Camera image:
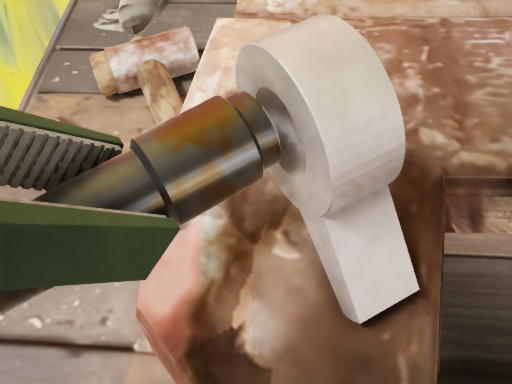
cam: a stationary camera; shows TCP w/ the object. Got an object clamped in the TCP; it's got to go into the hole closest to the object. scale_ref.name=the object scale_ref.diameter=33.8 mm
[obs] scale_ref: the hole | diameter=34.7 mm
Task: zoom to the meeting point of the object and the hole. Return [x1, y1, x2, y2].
[90, 0, 390, 300]
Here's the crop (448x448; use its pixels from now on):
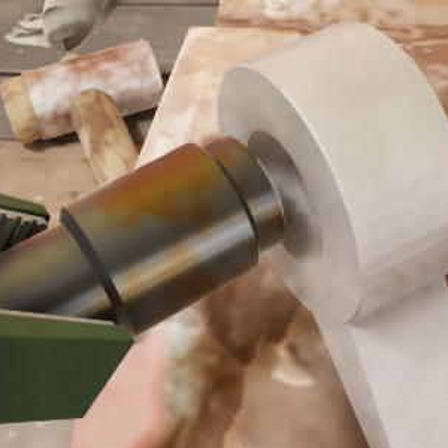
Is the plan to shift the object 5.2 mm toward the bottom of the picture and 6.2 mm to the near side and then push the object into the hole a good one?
Not yet. Swing the object's rear end 4 deg toward the top of the picture, pivoting on its leading end. Then make that move, and slide it straight in.
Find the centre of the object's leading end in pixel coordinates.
[258, 186]
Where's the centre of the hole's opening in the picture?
[283, 199]
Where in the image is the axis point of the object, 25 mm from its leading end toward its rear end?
[169, 234]
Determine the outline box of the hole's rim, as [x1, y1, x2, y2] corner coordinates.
[247, 130, 323, 267]
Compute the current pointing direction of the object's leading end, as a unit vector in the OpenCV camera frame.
[0.84, -0.48, 0.26]
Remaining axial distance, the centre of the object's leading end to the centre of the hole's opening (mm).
2.2 mm
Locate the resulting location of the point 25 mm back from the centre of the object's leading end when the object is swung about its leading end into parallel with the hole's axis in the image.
[165, 227]
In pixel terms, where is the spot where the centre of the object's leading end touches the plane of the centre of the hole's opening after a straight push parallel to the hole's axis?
[266, 183]
